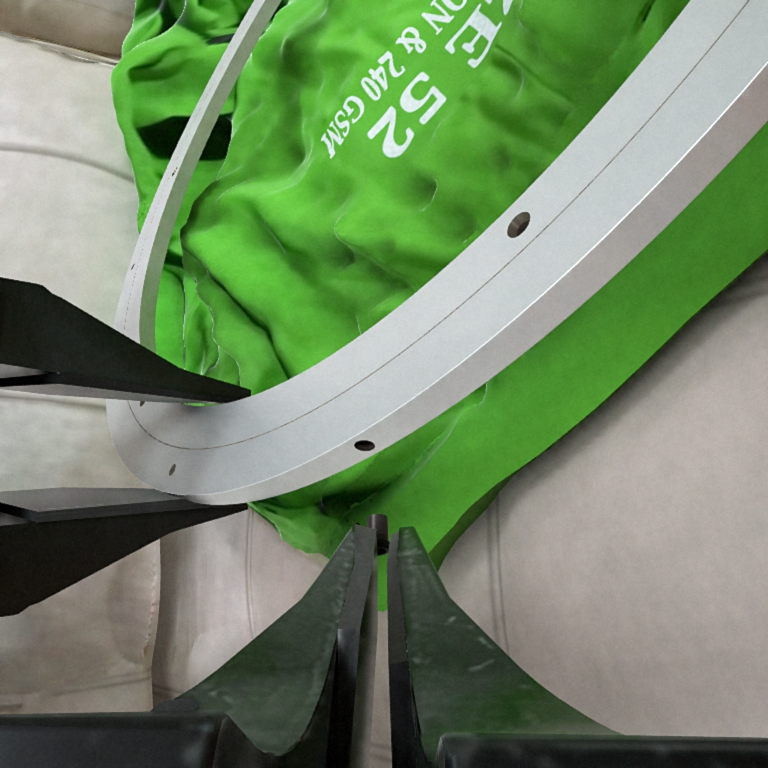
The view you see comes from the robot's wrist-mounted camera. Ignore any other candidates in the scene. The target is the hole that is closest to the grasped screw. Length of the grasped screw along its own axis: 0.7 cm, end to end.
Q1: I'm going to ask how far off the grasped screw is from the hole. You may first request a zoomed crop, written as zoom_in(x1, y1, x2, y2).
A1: zoom_in(310, 420, 470, 580)
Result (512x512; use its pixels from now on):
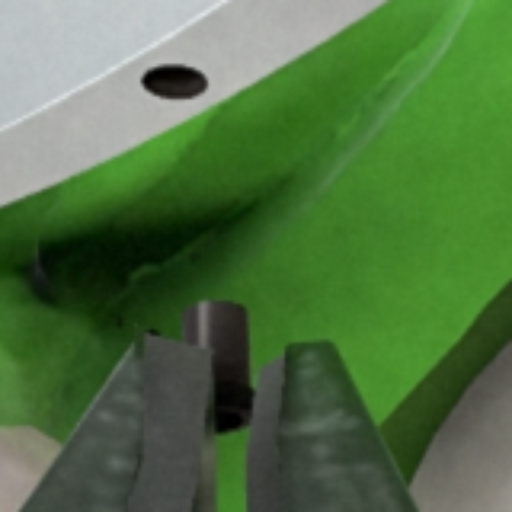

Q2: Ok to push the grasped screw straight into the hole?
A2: No. Tilt the grasped screw's rear end 5 deg left, pivoting on its leading end. Shift the grasped screw 3.5 mm left and 1.4 mm toward the camera. Then guide it straight in.

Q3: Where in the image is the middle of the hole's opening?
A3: (175, 82)

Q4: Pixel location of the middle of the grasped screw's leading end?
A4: (215, 315)

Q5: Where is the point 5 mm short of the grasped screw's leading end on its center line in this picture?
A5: (218, 389)

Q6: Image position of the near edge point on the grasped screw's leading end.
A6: (216, 300)

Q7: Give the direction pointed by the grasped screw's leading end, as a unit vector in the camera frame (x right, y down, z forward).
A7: [-0.04, -0.81, 0.59]

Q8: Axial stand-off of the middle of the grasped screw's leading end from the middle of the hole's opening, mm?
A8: 16.0 mm

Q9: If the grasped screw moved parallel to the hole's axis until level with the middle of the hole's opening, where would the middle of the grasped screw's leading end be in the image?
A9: (226, 96)

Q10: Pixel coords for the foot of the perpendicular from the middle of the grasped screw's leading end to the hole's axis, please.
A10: (160, 302)

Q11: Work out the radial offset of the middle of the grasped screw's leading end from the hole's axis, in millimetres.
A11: 3.7 mm
